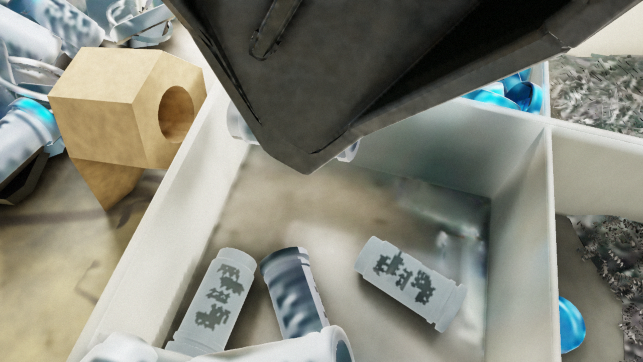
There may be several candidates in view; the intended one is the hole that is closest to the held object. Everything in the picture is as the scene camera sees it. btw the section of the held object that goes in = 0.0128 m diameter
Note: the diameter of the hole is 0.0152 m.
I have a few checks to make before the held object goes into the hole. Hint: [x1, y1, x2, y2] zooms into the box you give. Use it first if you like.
[120, 30, 290, 200]
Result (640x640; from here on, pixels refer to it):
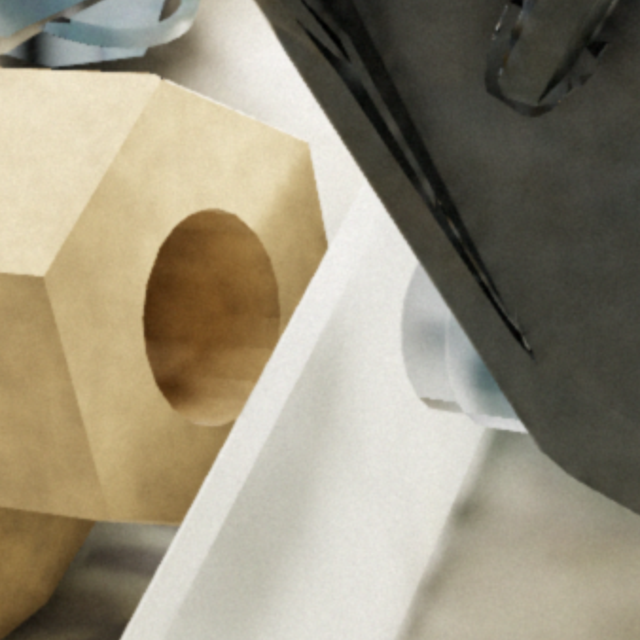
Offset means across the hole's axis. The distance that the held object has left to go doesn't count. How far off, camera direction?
2.5 mm too close to the camera.
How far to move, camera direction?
2.5 mm away from the camera.
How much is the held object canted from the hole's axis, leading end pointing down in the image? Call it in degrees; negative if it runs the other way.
-2
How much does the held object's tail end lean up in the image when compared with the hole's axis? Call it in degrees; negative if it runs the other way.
-2
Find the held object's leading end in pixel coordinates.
(444, 322)
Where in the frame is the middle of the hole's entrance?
(215, 318)
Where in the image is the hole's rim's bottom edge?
(209, 426)
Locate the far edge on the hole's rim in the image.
(280, 324)
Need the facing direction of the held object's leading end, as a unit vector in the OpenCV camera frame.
[-0.94, -0.16, 0.32]
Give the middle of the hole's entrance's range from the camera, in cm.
13.0 cm
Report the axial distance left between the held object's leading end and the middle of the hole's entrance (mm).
19.9 mm
